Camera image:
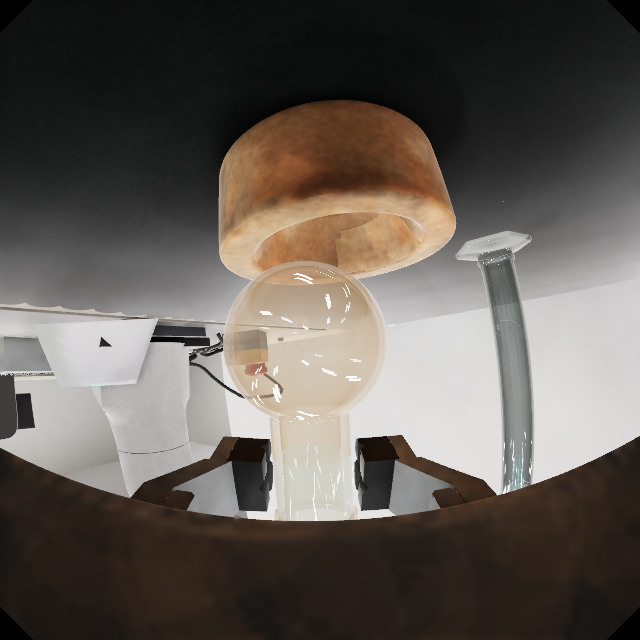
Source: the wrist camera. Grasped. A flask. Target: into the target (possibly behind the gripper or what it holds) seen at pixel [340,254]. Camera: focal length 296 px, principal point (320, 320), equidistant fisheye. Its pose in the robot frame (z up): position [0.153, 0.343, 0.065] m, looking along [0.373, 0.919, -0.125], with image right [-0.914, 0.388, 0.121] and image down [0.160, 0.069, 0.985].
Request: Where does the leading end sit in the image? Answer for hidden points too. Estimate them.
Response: (301, 265)
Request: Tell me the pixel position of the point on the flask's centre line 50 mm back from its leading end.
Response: (310, 427)
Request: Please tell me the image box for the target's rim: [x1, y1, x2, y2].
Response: [253, 213, 424, 278]
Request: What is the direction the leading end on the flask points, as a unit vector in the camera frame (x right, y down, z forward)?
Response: [-0.05, -0.99, 0.14]
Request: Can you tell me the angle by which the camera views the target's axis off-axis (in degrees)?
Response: 71°
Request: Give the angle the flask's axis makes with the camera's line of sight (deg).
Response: 71°
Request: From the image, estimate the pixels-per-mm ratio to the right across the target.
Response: 3.0
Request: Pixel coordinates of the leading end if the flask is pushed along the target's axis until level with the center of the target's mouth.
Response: (300, 254)
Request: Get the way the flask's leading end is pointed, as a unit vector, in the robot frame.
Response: [-0.06, 0.04, -1.00]
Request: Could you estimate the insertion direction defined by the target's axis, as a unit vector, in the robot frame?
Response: [0.00, 0.00, -1.00]
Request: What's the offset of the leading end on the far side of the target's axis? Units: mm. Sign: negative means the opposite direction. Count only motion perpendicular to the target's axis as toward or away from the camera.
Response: -5
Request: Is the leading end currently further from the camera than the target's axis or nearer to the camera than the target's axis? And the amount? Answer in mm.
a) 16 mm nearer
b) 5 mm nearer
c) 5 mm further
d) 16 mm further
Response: b
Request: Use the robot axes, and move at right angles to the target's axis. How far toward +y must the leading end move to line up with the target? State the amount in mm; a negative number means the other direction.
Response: 9
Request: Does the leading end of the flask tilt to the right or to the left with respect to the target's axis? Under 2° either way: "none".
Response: right
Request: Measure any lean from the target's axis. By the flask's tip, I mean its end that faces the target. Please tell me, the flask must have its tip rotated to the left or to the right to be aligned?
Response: To the left.
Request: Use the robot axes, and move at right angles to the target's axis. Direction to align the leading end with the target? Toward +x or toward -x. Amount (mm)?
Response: -x, 10 mm
